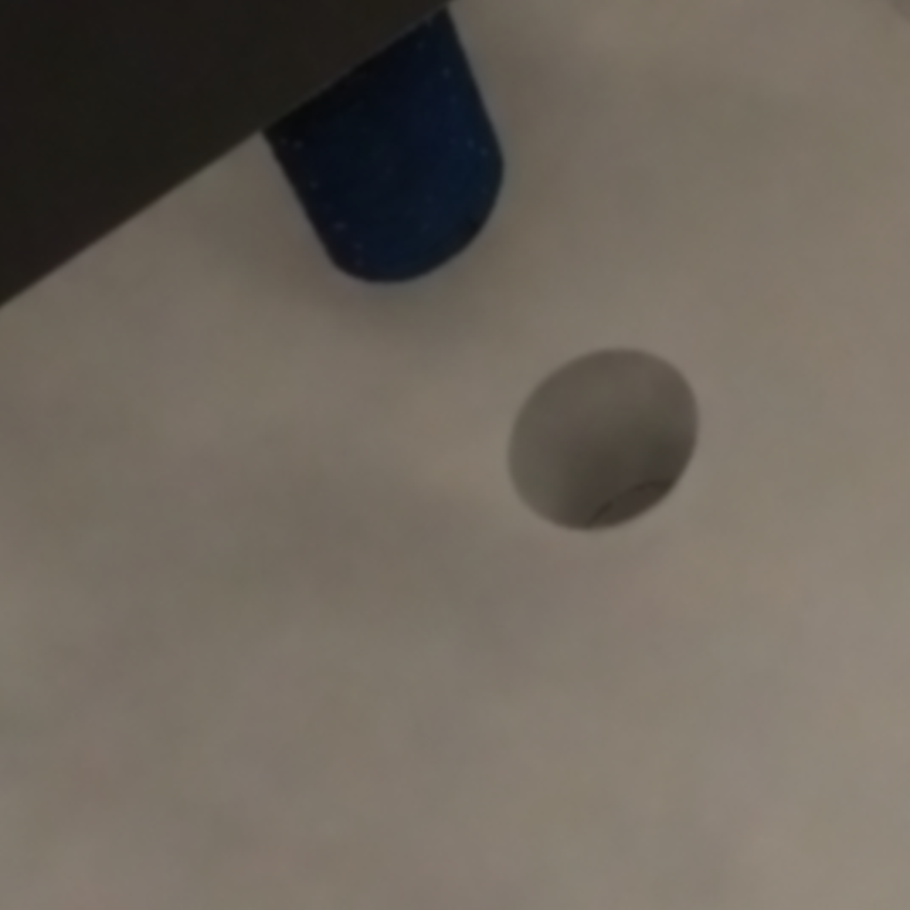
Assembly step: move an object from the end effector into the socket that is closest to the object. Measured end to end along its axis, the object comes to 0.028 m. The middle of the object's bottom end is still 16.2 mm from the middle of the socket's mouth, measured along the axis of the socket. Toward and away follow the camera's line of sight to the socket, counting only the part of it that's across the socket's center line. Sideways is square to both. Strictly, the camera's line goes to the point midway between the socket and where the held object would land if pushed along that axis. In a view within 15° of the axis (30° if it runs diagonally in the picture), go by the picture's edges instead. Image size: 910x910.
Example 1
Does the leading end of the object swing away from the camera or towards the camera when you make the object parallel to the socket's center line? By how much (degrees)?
Away, 2 deg

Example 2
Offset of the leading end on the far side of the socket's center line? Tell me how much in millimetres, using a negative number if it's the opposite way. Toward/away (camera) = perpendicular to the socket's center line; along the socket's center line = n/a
4.9

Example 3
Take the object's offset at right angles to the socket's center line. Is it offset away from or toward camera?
Away

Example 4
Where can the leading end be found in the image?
(410, 195)

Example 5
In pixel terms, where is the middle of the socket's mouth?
(600, 437)

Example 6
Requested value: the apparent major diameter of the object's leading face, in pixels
206 px

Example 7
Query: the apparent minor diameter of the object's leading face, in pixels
157 px

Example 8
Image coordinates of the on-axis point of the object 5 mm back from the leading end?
(374, 117)

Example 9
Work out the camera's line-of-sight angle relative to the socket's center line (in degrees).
31 deg
